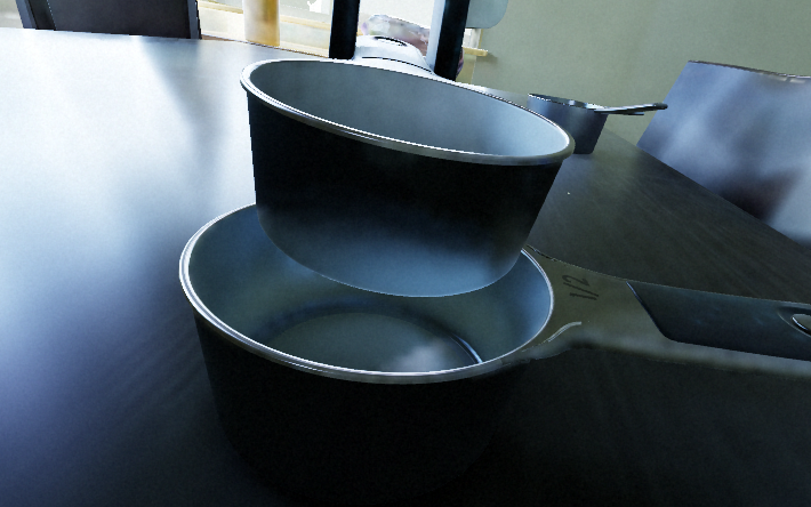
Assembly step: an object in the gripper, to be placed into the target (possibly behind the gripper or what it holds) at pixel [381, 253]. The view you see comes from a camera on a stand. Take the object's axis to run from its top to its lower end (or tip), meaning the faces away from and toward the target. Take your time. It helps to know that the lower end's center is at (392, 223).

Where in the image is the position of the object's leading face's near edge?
(383, 298)
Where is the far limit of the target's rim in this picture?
(389, 198)
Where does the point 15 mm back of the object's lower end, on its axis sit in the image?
(405, 155)
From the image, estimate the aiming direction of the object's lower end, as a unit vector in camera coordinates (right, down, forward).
[-0.20, 0.84, 0.50]
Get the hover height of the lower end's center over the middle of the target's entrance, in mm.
4.8 mm
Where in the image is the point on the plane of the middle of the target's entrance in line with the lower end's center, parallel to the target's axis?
(389, 244)
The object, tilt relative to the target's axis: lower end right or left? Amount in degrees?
Left, 2 deg
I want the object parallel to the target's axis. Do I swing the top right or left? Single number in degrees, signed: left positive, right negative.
2
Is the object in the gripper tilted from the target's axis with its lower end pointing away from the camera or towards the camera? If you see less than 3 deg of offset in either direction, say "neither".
Away
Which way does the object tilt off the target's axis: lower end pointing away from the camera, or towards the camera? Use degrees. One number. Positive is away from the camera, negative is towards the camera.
5
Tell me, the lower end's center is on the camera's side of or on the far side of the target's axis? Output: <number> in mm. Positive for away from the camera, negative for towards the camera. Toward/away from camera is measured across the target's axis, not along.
5.1
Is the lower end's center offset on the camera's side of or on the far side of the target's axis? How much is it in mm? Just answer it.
Far side, 5.1 mm
